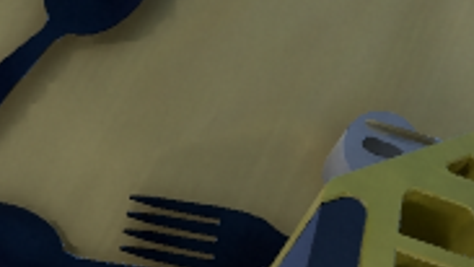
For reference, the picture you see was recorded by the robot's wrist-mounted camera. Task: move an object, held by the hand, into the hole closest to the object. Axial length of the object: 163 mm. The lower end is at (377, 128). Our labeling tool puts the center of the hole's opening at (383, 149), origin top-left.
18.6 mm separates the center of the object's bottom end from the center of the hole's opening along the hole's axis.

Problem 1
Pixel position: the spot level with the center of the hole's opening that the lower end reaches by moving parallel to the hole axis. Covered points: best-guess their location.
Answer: (362, 145)

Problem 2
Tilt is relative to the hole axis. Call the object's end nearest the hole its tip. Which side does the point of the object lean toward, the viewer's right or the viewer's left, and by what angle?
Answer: The viewer's right, 2.2°

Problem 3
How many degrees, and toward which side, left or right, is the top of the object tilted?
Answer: 2.2 degrees, left

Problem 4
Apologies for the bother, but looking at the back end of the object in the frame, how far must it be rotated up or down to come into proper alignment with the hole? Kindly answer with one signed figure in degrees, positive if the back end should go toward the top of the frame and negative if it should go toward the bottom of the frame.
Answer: +21.7°

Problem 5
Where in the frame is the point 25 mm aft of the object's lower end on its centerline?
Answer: (395, 133)

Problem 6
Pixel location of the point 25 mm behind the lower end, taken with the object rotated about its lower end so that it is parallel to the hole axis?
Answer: (400, 100)

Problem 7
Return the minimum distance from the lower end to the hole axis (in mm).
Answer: 7
